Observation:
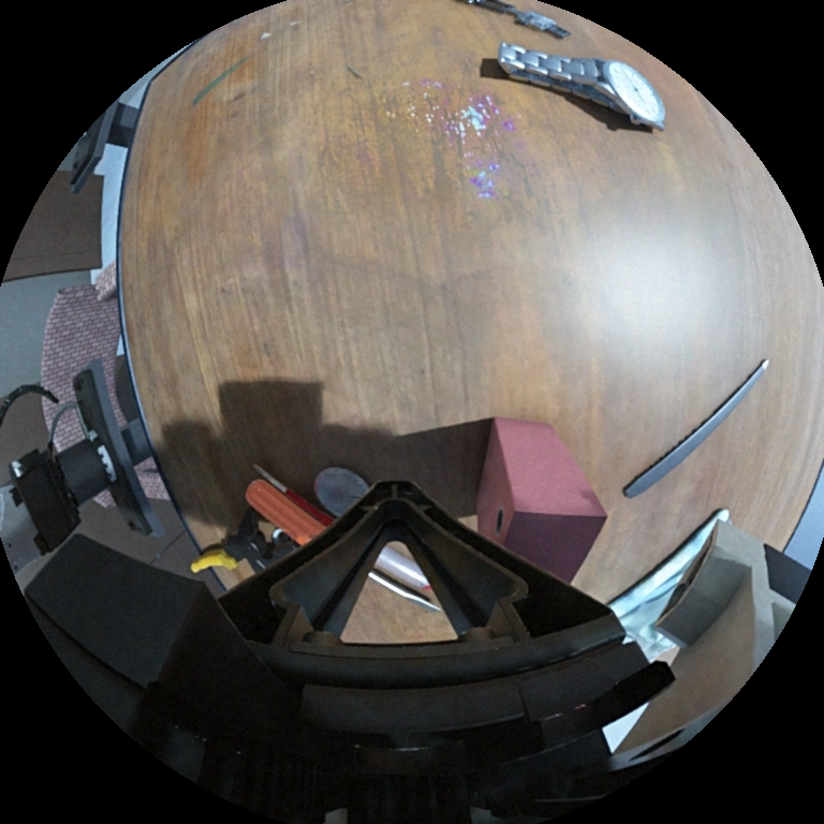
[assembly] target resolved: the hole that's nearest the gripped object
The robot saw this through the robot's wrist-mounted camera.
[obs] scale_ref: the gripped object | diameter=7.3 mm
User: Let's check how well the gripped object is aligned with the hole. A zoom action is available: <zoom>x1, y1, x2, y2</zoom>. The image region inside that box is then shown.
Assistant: <zoom>310, 340, 580, 610</zoom>
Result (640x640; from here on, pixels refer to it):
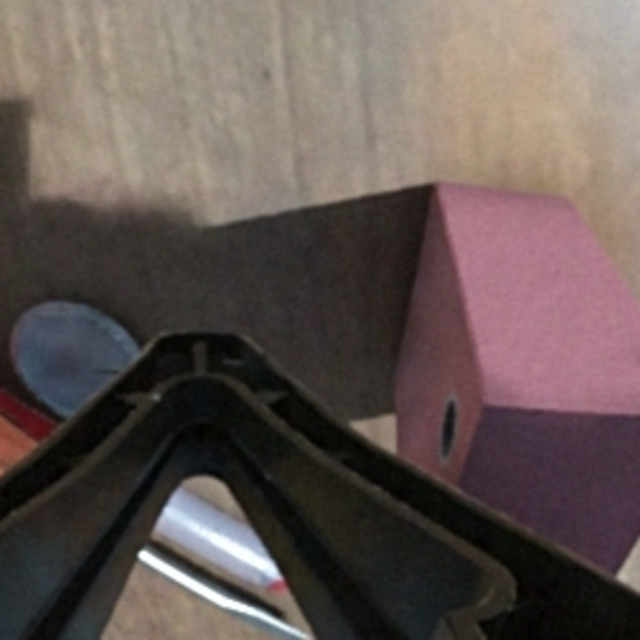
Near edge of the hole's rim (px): [454, 430]
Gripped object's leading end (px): [251, 383]
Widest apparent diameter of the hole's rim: 60 px
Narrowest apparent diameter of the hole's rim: 13 px

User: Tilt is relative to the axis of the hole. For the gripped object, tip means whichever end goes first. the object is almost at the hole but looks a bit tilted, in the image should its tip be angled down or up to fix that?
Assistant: its tip should be angled down.

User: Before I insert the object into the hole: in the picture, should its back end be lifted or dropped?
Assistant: Lifted
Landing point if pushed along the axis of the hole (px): [450, 409]
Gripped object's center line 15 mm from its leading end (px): [146, 374]

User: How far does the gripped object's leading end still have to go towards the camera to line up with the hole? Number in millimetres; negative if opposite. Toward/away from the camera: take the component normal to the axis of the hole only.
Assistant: 1
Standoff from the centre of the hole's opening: 28 mm
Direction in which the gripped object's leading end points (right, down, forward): [0.99, 0.05, -0.10]
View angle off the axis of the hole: 78°
